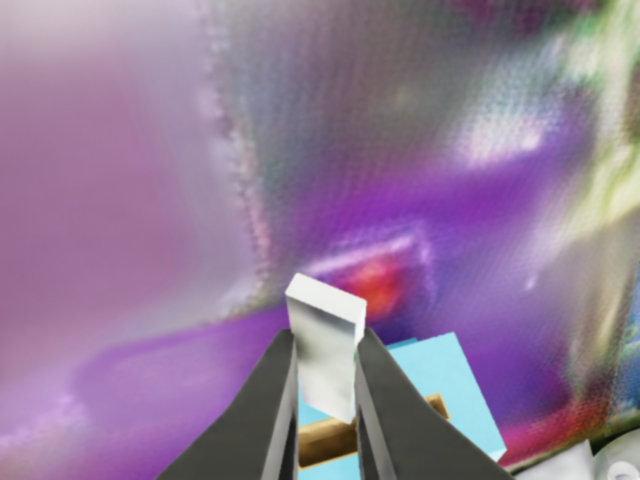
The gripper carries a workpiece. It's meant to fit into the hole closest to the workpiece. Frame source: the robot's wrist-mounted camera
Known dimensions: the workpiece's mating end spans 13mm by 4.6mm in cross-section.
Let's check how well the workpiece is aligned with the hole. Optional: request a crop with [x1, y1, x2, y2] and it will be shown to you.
[250, 290, 440, 480]
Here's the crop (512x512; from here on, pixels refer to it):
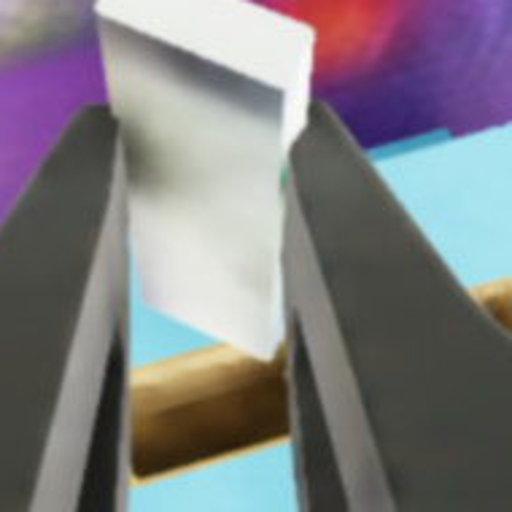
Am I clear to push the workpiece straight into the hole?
No. Turn the workpiece 40.9° counterclockwise, as seen from its back end. Move the workpiece 3.3 mm toward the camera. Then guide it straight in.
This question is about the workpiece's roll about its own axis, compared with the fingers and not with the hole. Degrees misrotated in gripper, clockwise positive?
+26.7°
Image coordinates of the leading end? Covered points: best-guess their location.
(214, 309)
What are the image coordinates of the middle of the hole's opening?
(212, 403)
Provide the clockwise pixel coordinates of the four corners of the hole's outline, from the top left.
(109, 380), (286, 329), (317, 427), (134, 481)
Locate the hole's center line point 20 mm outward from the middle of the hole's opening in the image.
(206, 338)
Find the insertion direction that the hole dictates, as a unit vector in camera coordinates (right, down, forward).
[0.04, 0.57, 0.82]
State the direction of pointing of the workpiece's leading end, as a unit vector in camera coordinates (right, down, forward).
[0.02, 0.56, 0.83]
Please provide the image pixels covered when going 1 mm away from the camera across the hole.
10.4
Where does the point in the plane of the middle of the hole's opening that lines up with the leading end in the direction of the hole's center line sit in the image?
(218, 369)
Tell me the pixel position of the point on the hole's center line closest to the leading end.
(207, 346)
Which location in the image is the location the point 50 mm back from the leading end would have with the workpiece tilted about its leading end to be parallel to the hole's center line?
(194, 46)
